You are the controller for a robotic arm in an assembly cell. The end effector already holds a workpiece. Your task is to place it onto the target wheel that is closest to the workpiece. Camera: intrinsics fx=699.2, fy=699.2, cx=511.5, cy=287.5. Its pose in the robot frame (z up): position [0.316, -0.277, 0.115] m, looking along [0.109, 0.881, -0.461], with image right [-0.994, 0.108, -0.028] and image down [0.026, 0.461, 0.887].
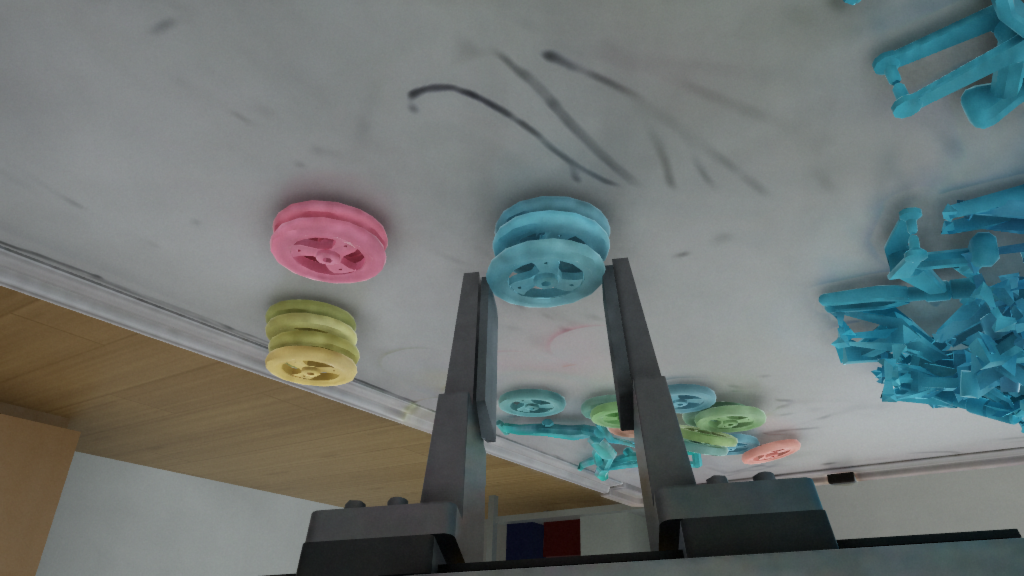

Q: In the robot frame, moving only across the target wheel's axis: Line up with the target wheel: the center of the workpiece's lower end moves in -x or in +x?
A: -x
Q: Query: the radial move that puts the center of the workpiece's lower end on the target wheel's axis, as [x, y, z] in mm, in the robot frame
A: [-1.5, -0.5, 0.0]
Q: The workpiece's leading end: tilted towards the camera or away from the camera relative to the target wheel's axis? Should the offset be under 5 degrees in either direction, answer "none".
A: none
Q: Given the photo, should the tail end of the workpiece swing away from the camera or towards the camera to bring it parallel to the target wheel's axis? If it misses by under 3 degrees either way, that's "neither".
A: neither
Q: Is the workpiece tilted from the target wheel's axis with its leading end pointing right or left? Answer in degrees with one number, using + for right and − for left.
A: -4
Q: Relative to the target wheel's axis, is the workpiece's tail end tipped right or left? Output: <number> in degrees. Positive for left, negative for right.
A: -4
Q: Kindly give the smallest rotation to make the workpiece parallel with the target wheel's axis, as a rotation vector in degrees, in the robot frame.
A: [-1, 4, 0]
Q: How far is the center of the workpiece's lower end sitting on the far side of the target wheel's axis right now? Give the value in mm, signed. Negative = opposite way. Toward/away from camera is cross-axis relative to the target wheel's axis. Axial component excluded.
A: 1
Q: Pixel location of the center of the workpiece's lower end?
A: (545, 267)
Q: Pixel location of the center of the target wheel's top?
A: (550, 255)
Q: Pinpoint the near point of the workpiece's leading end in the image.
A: (544, 235)
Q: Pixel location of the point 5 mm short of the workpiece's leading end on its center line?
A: (546, 283)
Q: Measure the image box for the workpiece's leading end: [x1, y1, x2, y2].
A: [487, 234, 602, 294]
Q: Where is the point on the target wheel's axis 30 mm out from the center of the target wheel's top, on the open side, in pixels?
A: (550, 363)
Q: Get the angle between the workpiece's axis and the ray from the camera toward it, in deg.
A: 59 degrees
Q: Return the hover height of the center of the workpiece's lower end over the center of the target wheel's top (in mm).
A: 3 mm
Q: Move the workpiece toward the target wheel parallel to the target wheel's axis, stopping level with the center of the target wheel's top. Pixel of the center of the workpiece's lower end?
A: (545, 256)
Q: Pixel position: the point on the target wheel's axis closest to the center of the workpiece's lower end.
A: (550, 265)
